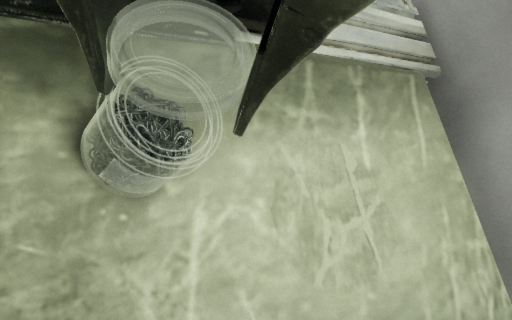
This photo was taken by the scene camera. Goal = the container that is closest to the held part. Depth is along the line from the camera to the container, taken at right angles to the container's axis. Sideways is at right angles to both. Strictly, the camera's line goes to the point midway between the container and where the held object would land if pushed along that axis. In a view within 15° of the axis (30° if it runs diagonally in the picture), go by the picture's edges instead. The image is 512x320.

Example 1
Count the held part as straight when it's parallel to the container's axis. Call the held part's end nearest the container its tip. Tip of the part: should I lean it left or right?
Left.

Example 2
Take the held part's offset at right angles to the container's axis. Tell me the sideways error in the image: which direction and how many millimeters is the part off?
Left, 8.5 mm

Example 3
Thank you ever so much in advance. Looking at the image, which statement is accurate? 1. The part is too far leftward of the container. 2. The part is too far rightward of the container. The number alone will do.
1

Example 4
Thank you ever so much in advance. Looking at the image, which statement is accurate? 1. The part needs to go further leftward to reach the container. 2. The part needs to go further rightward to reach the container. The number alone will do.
2
